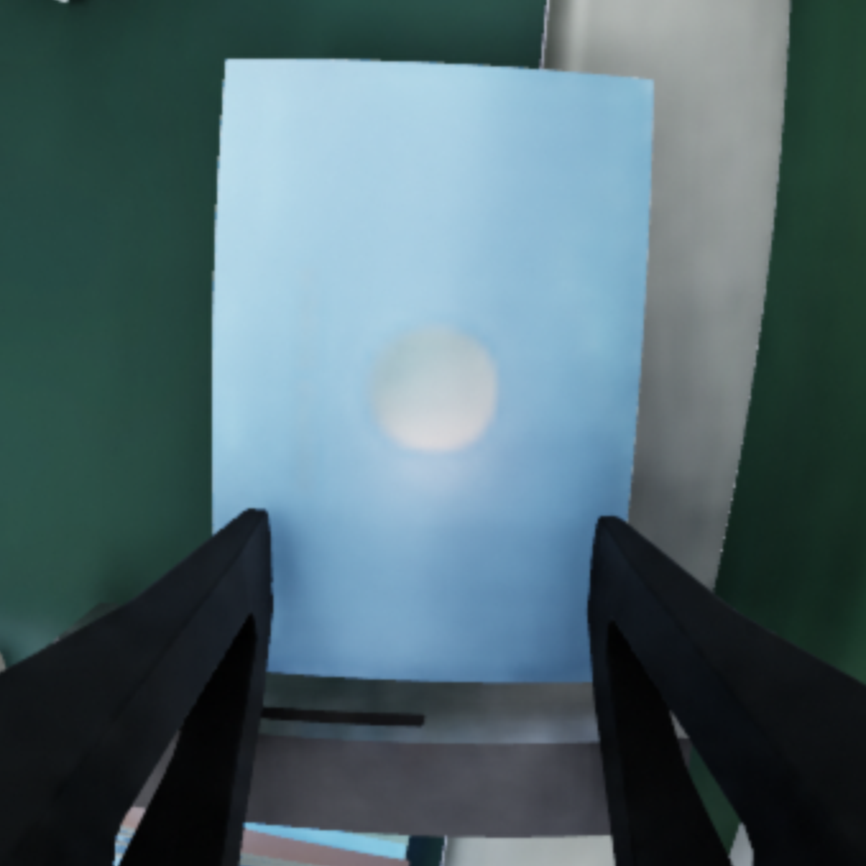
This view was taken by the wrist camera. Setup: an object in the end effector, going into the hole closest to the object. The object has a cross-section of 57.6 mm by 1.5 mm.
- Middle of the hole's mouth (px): [232, 709]
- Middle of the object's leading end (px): [413, 679]
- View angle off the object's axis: 61.2°
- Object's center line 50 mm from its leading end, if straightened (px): [396, 336]
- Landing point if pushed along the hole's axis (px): [416, 718]
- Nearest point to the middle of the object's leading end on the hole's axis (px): [226, 672]
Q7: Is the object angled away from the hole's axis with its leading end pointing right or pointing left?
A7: Left
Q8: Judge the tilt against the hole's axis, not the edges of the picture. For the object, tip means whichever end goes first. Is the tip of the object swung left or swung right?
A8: It's swung left.
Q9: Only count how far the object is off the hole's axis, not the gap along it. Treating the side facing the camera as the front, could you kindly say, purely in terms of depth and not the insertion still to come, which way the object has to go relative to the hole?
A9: Toward the back
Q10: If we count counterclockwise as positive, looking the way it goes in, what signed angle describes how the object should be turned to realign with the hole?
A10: -6.7°
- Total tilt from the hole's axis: 4.8°
